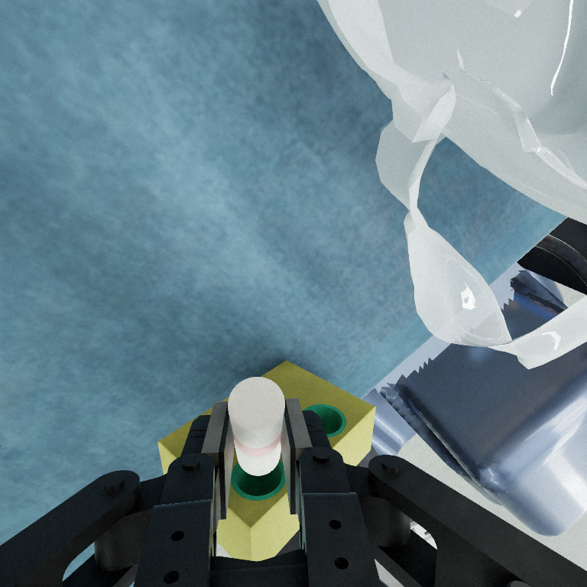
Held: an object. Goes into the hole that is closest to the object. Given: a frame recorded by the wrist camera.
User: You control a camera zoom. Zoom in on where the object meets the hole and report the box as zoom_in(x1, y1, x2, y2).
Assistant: zoom_in(130, 270, 430, 570)
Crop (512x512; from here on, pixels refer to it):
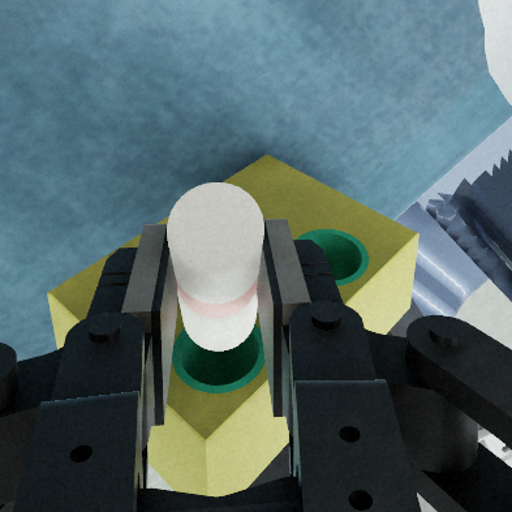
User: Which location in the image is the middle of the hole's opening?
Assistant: (219, 350)
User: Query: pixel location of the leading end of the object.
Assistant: (219, 312)
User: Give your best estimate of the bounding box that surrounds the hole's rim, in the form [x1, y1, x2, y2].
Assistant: [180, 319, 258, 385]
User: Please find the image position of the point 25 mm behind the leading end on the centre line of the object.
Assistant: (218, 282)
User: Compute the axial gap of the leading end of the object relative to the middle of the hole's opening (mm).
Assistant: 14
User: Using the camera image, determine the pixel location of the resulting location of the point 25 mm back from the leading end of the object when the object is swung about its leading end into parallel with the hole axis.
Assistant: (217, 241)
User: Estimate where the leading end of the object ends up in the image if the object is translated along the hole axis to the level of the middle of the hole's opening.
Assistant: (221, 350)
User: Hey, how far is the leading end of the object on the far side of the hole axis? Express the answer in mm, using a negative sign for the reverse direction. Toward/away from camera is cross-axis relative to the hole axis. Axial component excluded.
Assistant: 0
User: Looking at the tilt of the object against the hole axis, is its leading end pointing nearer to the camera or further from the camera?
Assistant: further
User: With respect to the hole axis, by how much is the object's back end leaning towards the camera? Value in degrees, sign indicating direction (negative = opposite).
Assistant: +27
